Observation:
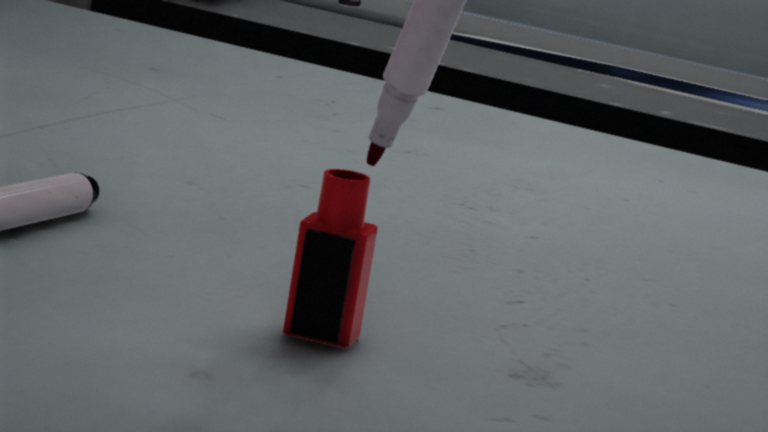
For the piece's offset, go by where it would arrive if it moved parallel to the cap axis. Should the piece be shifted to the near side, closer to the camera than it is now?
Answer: Yes
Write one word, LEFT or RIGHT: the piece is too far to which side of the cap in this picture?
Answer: RIGHT
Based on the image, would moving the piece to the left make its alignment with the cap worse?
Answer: No
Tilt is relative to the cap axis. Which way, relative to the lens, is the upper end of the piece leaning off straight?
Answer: Toward the lens
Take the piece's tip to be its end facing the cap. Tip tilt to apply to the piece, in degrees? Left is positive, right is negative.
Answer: -13°
